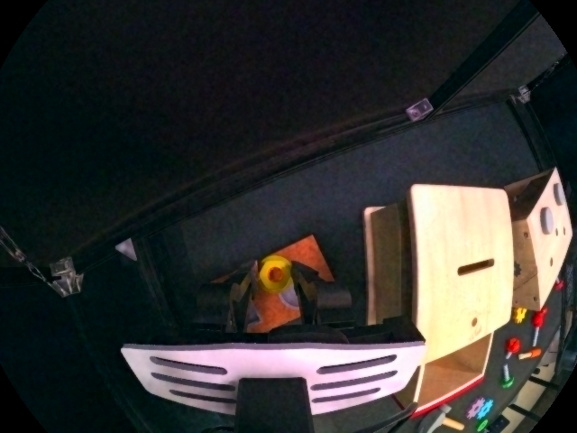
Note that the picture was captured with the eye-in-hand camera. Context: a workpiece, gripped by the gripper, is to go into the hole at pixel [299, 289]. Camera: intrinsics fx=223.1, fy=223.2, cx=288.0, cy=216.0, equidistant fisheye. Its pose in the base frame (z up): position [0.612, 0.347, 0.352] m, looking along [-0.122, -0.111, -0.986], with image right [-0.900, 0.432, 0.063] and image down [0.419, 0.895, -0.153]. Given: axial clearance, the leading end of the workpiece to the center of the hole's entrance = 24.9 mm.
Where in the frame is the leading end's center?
(275, 274)

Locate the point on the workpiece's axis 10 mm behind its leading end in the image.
(275, 274)

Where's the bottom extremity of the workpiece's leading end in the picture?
(275, 293)

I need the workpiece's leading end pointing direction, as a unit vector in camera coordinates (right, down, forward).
[-0.06, 0.25, 0.97]

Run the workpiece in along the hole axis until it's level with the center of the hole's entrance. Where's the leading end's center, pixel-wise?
(275, 271)

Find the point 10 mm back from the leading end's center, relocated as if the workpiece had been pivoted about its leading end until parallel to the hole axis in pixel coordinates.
(275, 275)

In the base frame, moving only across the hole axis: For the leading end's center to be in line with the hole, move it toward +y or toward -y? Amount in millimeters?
+y, 27.5 mm

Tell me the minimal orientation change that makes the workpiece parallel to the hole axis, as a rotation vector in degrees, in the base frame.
[-5, 2, 0]

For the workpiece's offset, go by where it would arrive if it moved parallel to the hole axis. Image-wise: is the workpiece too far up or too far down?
Too far up

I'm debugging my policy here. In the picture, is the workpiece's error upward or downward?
Upward

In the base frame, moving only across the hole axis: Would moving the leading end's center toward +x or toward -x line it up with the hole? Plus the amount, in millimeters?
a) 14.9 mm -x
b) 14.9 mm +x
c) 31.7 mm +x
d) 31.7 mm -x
a
